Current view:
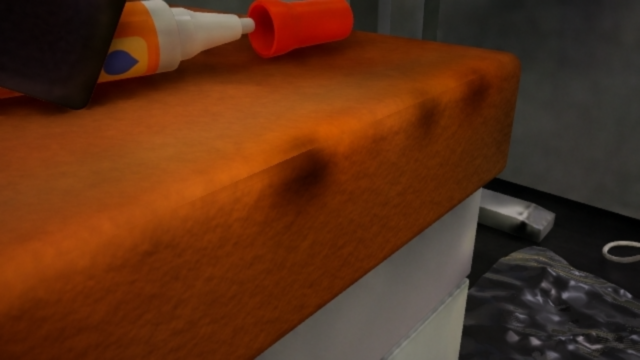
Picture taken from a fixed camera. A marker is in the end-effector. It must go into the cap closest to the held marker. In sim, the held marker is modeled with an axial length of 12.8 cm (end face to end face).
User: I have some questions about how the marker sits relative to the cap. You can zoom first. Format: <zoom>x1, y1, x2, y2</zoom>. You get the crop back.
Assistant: <zoom>170, 0, 320, 150</zoom>
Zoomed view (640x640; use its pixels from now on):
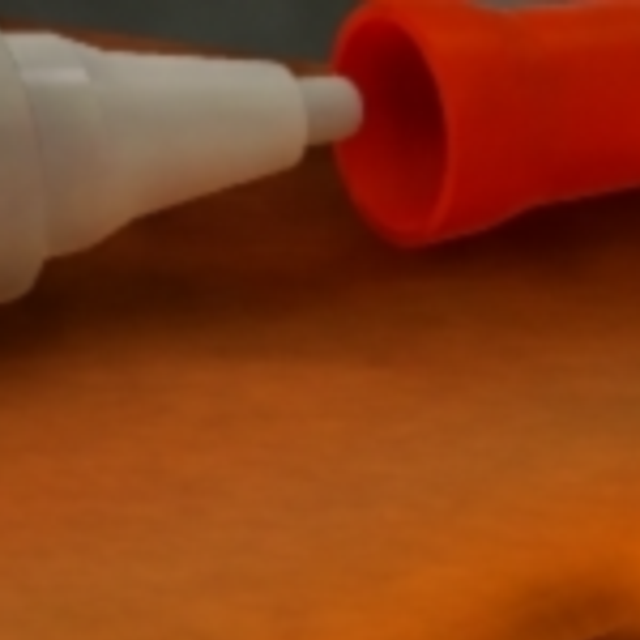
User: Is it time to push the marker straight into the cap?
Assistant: Yes. It's lined up and straight, so push it straight in.
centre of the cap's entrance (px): (389, 126)
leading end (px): (354, 105)
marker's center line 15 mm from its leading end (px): (130, 133)
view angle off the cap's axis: 59 degrees
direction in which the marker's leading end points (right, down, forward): [0.78, -0.27, 0.56]
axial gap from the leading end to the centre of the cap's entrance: 0.3 cm
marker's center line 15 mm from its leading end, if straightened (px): (129, 135)
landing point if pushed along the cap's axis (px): (389, 101)
